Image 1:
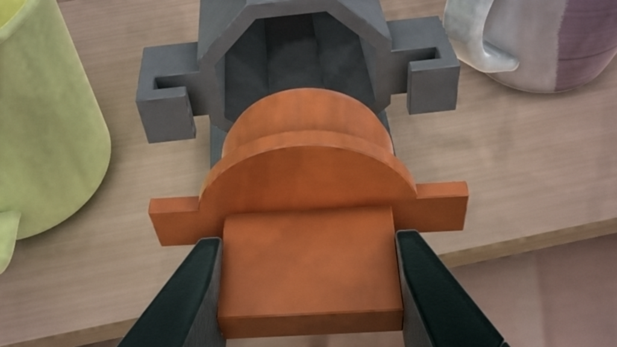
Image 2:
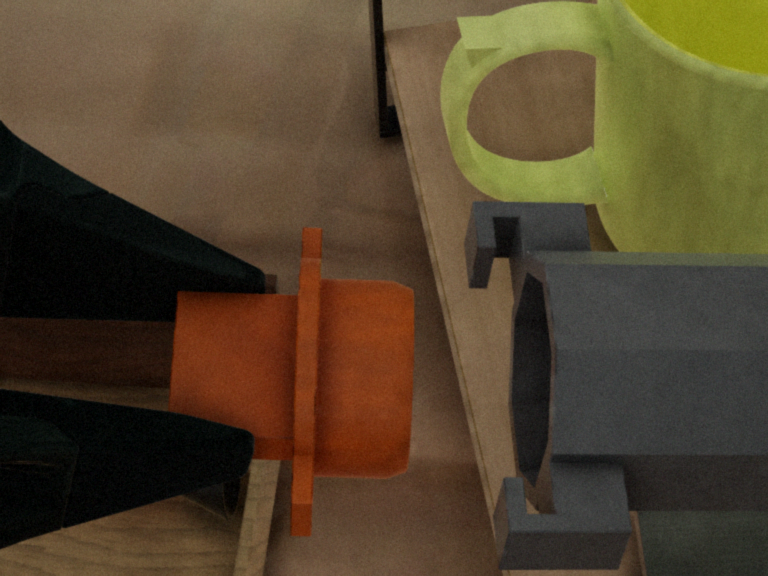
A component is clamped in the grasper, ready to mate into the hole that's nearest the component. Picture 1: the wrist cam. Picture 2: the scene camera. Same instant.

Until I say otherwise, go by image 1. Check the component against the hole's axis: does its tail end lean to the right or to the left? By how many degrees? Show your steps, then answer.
Leading end at (307, 146)
30 mm back along its center line: (309, 253)
If it were straight, that would be at (320, 246)
The difference has a component of 11.9 px to the left
At about 5.03 px/mm, that's 11.9 / 5.03 = 2.4 mm
Its tail end leans asin(2.4 / 30) = 5° that way, so its leading end points to the right
=> 5 degrees left

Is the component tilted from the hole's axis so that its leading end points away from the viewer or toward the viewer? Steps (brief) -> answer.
Leading end at (307, 146)
30 mm back along its center line: (309, 253)
If it were straight, that would be at (320, 246)
The difference has a component of 6.3 px away from the viewer
At about 3.23 px/mm, that's 6.3 / 3.23 = 2.0 mm
Its tail end leans asin(2.0 / 30) = 4° that way, so its leading end points toward the viewer
=> toward

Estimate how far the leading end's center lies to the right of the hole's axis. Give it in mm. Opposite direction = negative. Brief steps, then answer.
Leading end at (307, 146), hole at (298, 84)
Gap along the axis ≈ 23.8 mm
Pushed straight in, it lands at (299, 85)
Its miss has a component of 1.3 px to the right
Scale that way ≈ 3.93 px/mm
Offset = 1.3 / 3.93 = 0.3 mm
=> +0.3

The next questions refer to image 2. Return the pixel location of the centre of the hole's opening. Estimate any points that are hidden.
(530, 379)

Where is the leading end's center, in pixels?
(409, 380)

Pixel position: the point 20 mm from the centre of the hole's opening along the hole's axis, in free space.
(429, 378)

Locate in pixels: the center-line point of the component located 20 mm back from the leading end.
(306, 376)

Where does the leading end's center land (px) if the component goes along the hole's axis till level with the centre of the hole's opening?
(530, 381)
